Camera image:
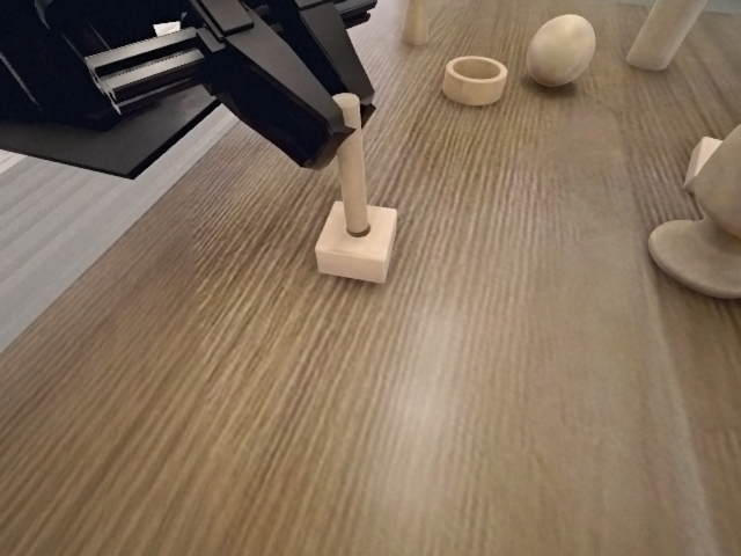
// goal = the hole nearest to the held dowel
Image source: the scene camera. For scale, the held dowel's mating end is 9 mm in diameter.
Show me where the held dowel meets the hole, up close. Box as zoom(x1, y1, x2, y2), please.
zoom(290, 150, 410, 270)
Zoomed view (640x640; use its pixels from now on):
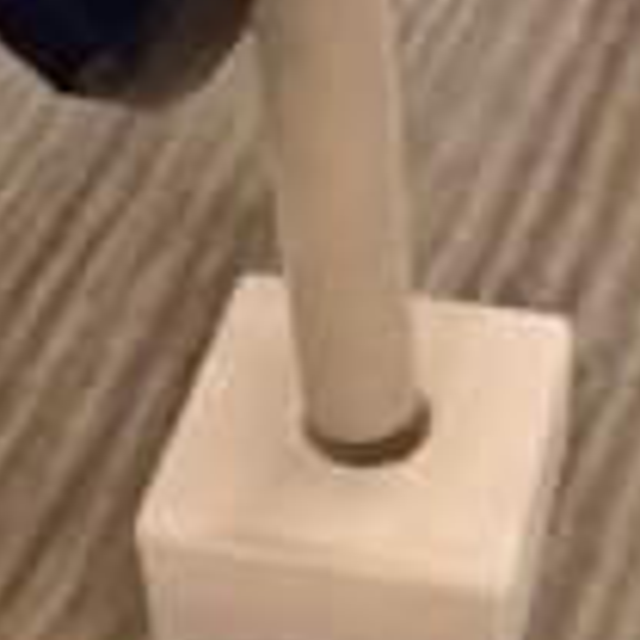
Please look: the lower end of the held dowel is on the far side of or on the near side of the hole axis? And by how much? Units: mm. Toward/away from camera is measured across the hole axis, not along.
0.7 mm to the near side
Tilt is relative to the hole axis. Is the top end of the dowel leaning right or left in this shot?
Left.
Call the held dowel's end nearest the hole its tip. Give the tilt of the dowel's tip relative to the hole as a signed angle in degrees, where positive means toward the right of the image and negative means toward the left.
+2°
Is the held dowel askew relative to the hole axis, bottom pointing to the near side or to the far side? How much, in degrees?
3° to the near side
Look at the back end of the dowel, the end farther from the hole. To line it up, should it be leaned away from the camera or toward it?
Toward it
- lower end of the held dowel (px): [361, 403]
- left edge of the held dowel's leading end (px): [302, 406]
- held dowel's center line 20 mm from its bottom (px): [342, 180]
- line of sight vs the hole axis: 45°
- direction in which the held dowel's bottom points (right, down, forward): [0.04, 0.65, 0.76]
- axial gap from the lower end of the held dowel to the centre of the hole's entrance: 2.1 mm
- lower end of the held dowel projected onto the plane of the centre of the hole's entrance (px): [361, 423]
